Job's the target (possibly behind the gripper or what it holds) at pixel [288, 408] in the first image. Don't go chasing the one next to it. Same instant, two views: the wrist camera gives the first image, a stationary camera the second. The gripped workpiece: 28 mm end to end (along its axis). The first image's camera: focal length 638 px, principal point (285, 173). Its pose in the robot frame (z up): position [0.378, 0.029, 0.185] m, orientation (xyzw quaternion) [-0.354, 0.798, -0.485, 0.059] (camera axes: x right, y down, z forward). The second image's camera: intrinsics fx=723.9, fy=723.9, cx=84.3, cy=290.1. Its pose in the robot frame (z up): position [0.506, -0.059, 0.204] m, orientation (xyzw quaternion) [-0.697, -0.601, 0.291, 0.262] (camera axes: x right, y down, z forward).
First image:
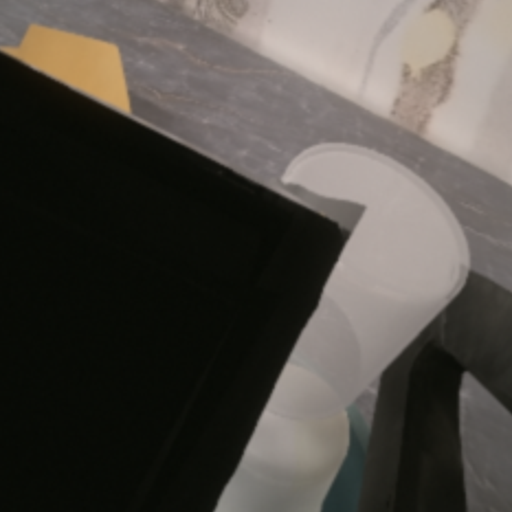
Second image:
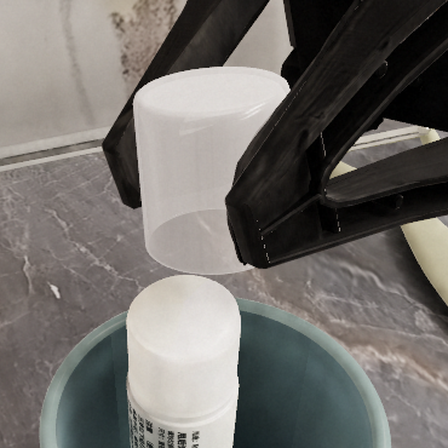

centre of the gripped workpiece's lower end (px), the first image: (288, 336)
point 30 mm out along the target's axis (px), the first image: (342, 274)
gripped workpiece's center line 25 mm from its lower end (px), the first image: (372, 226)
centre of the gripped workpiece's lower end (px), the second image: (215, 238)
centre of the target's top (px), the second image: (189, 300)
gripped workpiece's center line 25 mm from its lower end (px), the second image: (210, 104)
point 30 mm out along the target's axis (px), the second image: (191, 177)
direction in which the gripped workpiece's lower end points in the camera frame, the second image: [0.13, 0.84, 0.52]
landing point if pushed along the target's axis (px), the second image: (212, 306)
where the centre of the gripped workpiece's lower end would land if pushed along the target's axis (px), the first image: (260, 411)

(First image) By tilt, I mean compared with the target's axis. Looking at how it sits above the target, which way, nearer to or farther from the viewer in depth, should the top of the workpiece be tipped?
Away from the viewer

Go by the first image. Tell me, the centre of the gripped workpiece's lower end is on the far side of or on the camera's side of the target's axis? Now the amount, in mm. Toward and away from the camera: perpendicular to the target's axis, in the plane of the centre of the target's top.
camera's side, 3 mm

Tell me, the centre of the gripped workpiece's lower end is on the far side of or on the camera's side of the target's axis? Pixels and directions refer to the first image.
camera's side

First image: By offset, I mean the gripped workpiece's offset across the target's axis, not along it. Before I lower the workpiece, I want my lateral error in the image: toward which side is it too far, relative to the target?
The left.

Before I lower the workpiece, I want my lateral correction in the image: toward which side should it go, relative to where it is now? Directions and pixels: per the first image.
The right.

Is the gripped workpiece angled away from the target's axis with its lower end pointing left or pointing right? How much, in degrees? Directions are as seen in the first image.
left, 12°

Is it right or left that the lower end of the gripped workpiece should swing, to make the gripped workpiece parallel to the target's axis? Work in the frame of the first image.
right
